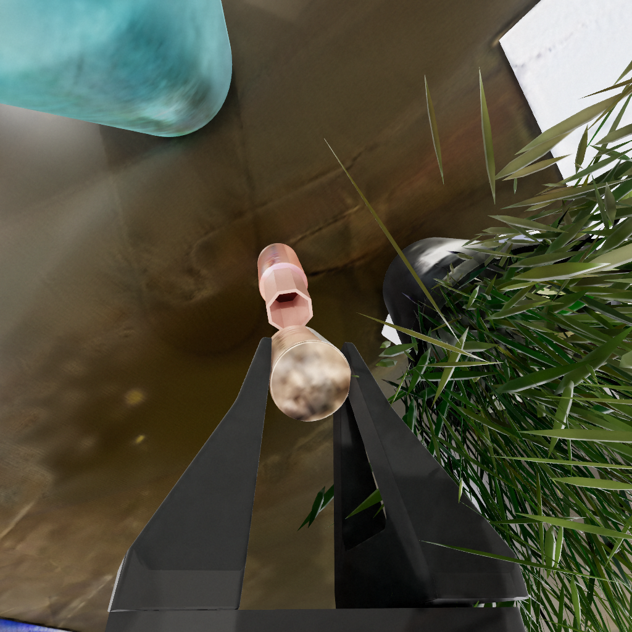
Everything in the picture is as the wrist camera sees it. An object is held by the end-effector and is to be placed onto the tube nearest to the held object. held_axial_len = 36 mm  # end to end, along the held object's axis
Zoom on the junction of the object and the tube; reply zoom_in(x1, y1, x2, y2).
zoom_in(180, 230, 420, 470)
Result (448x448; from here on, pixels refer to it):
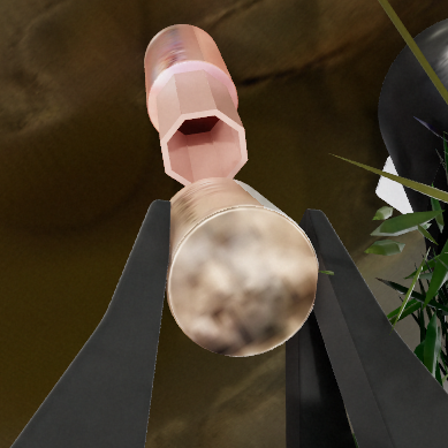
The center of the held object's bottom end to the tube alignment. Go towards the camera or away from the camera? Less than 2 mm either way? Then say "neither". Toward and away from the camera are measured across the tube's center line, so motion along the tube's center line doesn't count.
towards
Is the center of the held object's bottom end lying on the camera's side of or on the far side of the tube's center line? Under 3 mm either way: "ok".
far side
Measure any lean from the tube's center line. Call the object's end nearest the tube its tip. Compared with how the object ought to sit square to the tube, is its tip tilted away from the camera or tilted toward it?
Away from the camera
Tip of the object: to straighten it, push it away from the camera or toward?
Toward
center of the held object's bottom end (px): (216, 235)
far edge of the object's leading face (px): (231, 291)
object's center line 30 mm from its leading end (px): (239, 273)
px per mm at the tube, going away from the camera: 4.0
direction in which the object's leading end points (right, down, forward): [-0.19, -0.11, 0.98]
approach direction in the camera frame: [-0.16, -0.40, 0.90]
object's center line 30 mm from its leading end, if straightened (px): (235, 321)
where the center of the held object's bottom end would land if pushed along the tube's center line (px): (208, 201)
